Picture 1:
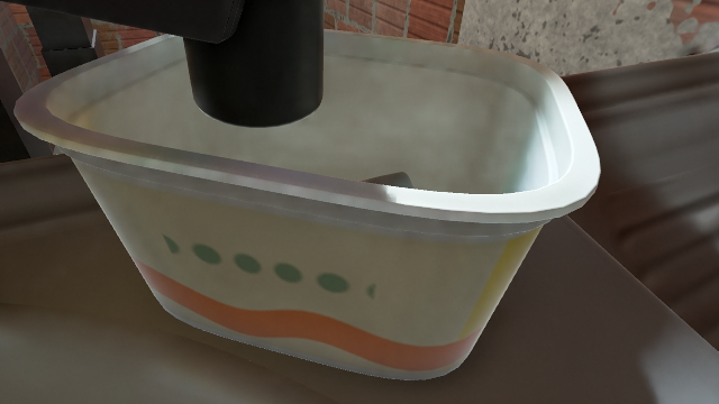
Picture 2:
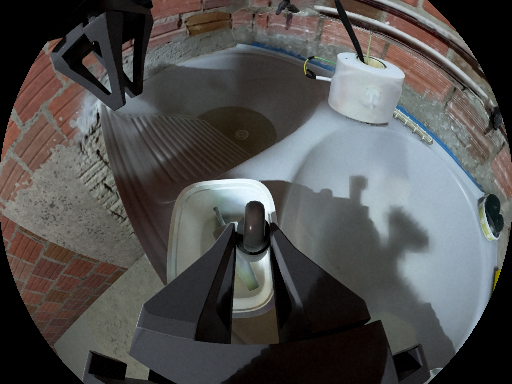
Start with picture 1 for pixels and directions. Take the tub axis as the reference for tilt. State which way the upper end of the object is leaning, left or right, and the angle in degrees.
Right, 2.5 degrees
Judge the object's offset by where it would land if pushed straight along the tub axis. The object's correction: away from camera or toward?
Away from the camera.
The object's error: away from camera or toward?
Toward the camera.
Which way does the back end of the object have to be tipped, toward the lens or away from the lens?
Away from the lens
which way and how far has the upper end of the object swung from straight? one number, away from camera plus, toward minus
-5.5°
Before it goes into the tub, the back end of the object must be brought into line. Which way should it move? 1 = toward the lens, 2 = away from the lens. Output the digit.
2
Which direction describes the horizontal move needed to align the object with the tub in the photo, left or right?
Right
